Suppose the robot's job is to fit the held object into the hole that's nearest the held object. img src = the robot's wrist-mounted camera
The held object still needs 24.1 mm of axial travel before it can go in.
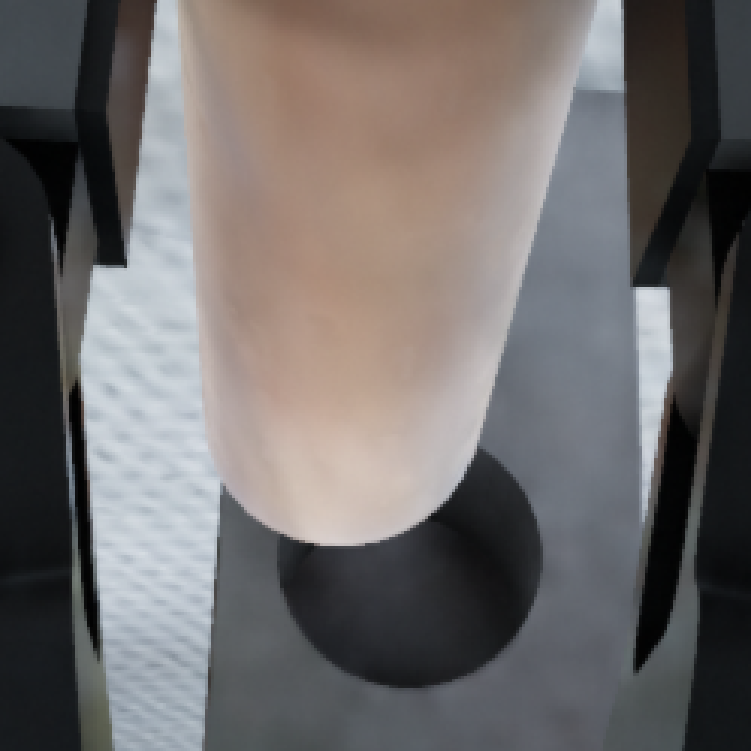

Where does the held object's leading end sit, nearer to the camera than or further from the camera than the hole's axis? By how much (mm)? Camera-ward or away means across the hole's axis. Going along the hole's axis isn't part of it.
7.0 mm further

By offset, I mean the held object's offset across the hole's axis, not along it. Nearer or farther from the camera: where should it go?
nearer

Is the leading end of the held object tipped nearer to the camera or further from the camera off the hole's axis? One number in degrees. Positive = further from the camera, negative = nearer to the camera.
1
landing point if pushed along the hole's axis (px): (336, 485)
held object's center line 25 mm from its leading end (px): (350, 338)

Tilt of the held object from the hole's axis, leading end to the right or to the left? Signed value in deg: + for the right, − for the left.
0
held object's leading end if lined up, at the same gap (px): (422, 489)
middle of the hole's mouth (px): (410, 554)
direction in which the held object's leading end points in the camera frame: [-0.12, 0.51, 0.85]
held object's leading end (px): (342, 416)

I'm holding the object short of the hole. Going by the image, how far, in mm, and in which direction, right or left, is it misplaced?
9.6 mm, left

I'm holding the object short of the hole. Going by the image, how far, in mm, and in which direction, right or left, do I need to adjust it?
9.6 mm, right
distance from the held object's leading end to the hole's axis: 11.9 mm
